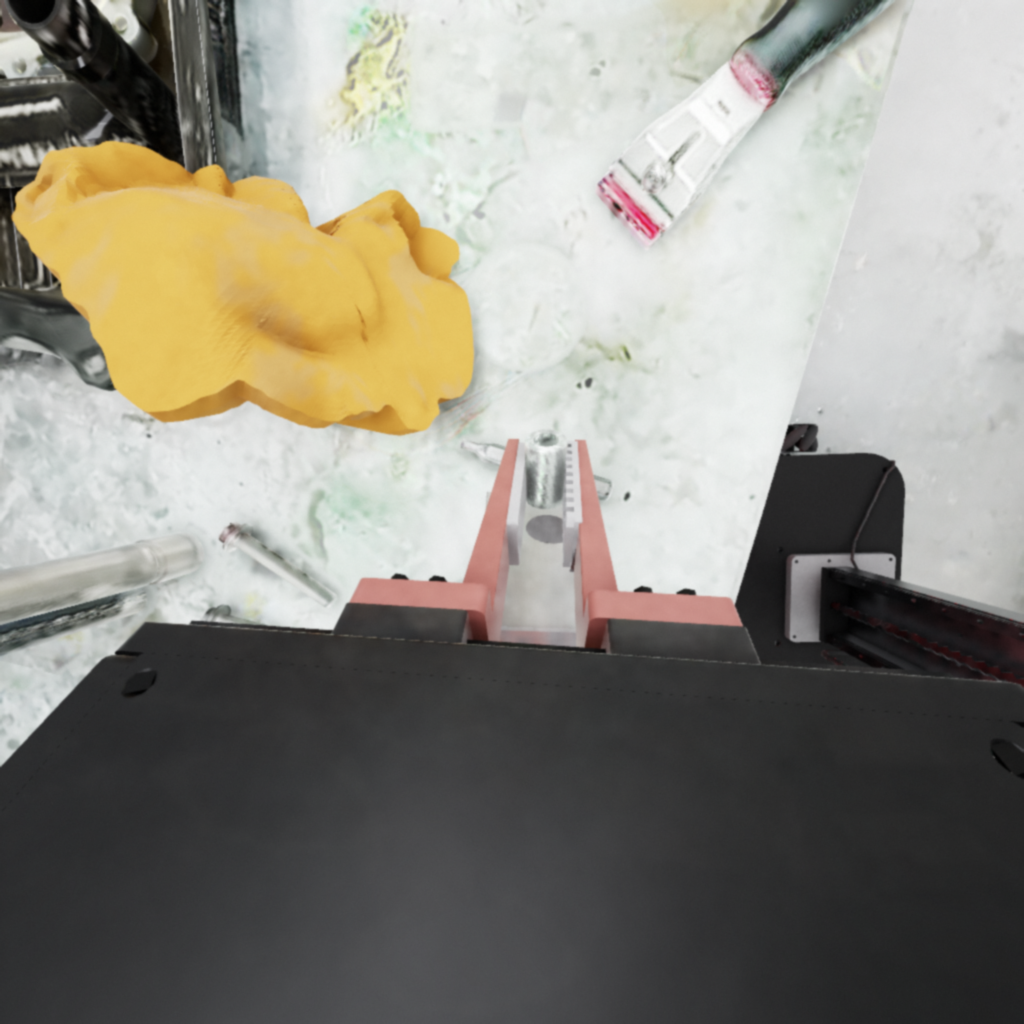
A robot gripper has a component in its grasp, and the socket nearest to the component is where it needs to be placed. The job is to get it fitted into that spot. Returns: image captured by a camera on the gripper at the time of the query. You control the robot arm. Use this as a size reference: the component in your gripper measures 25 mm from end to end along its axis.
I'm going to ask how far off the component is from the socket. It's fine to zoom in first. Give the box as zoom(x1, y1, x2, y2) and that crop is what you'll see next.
zoom(390, 390, 610, 610)
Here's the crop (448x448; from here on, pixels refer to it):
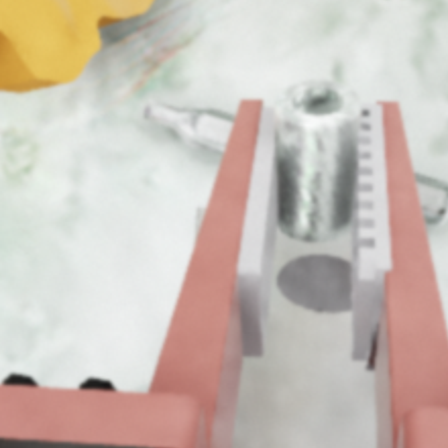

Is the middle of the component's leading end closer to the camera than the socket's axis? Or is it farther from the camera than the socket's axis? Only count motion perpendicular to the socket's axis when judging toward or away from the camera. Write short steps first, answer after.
Leading end at (315, 220), socket at (324, 283)
Gap along the axis ≈ 16.4 mm
Pushed straight in, it lands at (305, 290)
Its miss has a component of 9.6 px closer to the camera
Scale that way ≈ 3.32 px/mm
Offset = 9.6 / 3.32 = 2.9 mm
Answer: closer

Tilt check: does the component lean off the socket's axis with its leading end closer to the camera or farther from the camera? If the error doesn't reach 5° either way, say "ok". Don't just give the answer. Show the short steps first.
Leading end at (315, 220)
20 mm back along its center line: (317, 128)
If it were straight, that would be at (329, 120)
The difference has a component of 7.9 px closer to the camera
At about 2.94 px/mm, that's 7.9 / 2.94 = 2.7 mm
Its back end leans asin(2.7 / 20) = 8° that way, so its leading end points farther from the camera
Answer: farther

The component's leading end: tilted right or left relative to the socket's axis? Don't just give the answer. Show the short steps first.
Leading end at (315, 220)
20 mm back along its center line: (317, 128)
If it were straight, that would be at (329, 120)
The difference has a component of 10.6 px left
At about 6.2 px/mm, that's 10.6 / 6.2 = 1.7 mm
Its back end leans asin(1.7 / 20) = 5° that way, so its leading end points right
Answer: right
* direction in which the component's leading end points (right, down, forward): [0.04, 0.71, 0.70]
